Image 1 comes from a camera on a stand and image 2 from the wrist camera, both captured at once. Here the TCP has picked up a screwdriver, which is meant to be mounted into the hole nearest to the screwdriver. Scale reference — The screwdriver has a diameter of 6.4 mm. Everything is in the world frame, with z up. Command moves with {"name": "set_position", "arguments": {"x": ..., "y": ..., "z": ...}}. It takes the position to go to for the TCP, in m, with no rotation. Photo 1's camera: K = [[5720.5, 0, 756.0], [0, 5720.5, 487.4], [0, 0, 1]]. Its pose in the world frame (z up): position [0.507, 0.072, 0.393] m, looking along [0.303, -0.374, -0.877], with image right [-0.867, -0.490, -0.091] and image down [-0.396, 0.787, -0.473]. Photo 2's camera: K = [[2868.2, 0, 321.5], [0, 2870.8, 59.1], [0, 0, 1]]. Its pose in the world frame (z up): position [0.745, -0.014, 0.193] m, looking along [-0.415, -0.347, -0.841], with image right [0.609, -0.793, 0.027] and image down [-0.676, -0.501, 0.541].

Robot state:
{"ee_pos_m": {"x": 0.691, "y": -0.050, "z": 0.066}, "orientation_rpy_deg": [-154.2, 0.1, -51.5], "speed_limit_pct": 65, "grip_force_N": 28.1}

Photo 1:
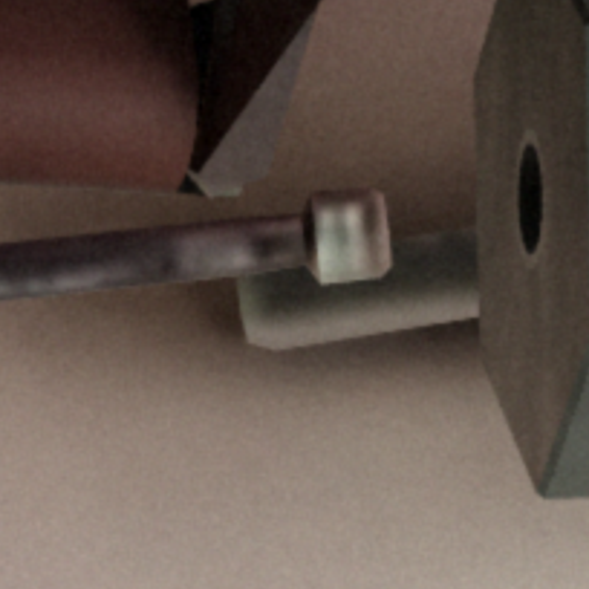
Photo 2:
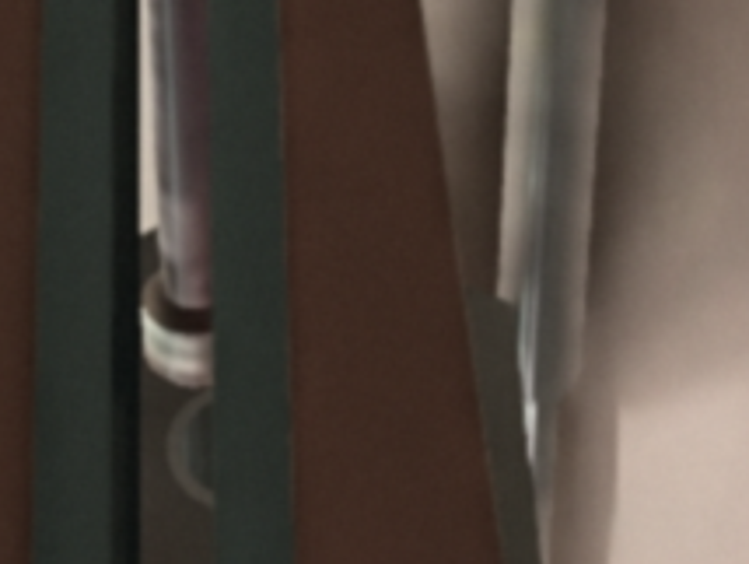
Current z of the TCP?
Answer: 0.066
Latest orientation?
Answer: [-154.2, 0.1, -51.5]
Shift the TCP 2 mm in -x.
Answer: {"name": "set_position", "arguments": {"x": 0.689, "y": -0.050, "z": 0.066}}
